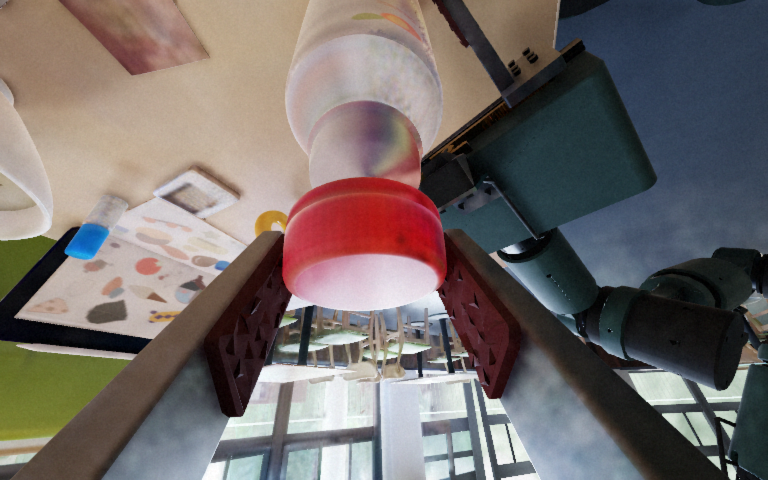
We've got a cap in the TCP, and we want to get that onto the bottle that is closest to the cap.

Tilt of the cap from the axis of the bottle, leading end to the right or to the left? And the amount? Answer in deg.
Left, 1°
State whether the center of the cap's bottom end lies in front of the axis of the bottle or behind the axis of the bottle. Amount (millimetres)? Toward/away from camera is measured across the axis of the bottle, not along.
In front, 1.5 mm
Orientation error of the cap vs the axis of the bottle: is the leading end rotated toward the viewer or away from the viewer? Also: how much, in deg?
0°
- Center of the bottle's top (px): (365, 183)
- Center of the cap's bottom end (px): (365, 230)
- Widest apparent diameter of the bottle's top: 113 px
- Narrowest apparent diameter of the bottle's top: 82 px
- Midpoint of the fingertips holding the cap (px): (365, 258)
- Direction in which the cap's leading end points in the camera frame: [-0.06, -0.84, 0.53]
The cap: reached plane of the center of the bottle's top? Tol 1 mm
No
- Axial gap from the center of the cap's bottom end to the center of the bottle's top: 19.5 mm
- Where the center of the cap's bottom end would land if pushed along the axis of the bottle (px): (365, 180)
